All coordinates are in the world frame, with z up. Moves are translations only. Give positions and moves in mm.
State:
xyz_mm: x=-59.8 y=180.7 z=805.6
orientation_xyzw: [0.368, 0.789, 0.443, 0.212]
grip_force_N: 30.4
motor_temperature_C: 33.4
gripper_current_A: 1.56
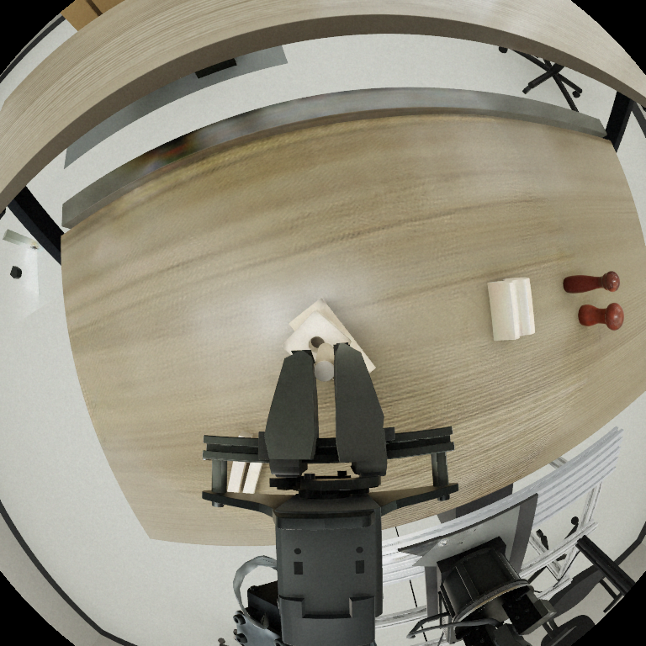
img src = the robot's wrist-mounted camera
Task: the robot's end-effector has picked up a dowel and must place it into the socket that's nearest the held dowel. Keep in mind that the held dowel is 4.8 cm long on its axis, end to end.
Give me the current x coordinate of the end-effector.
-59.8
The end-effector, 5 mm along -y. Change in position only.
x=0.0 y=-5.0 z=0.0
